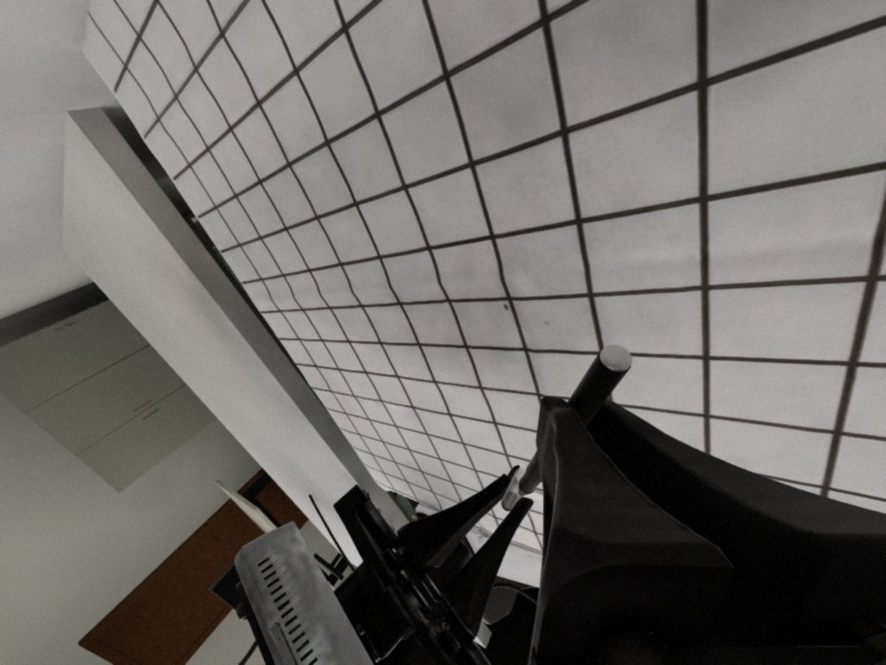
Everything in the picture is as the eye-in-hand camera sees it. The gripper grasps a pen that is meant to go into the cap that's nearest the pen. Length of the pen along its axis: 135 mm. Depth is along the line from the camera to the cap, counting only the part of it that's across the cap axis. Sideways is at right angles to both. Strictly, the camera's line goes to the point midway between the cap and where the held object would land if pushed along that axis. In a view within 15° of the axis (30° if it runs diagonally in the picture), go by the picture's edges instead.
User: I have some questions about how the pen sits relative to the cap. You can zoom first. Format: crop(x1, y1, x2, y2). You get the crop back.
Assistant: crop(470, 450, 570, 550)
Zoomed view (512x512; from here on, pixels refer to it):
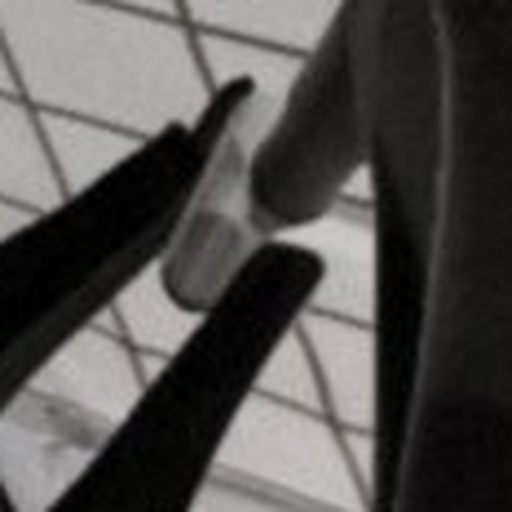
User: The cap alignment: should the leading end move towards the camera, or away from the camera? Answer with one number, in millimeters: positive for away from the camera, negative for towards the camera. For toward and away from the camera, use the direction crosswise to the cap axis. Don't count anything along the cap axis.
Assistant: 9.5
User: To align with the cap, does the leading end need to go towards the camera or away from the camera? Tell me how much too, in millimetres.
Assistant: 9.5 mm away
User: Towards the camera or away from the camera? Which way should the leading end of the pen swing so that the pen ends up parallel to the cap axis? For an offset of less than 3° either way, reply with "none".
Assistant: towards
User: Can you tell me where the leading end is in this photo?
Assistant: [265, 218]
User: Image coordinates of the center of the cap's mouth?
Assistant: [273, 134]
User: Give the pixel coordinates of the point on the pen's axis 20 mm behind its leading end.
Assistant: [301, 166]
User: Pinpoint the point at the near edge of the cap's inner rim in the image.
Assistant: [254, 166]
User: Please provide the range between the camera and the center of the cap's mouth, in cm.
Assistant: 22.2 cm
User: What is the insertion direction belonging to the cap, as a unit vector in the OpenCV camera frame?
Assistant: [-0.08, 0.72, 0.69]
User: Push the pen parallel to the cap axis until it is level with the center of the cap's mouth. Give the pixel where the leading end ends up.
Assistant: [262, 223]
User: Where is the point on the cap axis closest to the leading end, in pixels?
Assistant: [275, 128]
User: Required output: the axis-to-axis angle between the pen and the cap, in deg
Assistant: 9
